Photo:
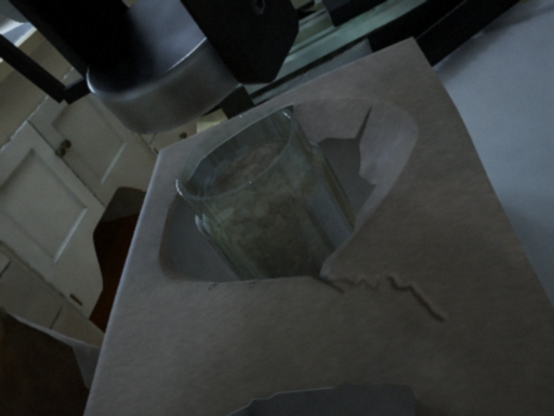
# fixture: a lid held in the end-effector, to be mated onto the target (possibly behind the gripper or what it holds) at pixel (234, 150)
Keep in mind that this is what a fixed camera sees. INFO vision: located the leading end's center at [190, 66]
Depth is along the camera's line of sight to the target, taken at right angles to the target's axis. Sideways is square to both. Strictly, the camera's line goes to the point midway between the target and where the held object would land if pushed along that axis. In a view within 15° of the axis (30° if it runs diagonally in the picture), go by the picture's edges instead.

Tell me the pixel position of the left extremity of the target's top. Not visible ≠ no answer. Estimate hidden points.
[176, 189]

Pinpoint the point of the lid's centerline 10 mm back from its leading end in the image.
[165, 35]

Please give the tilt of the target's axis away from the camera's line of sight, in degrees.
62

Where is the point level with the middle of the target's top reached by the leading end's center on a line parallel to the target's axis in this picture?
[240, 143]

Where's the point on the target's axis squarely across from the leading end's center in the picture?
[182, 73]

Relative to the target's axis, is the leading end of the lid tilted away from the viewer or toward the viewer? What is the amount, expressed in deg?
10° away

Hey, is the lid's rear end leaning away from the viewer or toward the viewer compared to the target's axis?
toward

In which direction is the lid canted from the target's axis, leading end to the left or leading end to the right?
right

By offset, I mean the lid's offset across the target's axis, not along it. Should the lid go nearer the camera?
Yes

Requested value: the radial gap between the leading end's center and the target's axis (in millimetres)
2.9
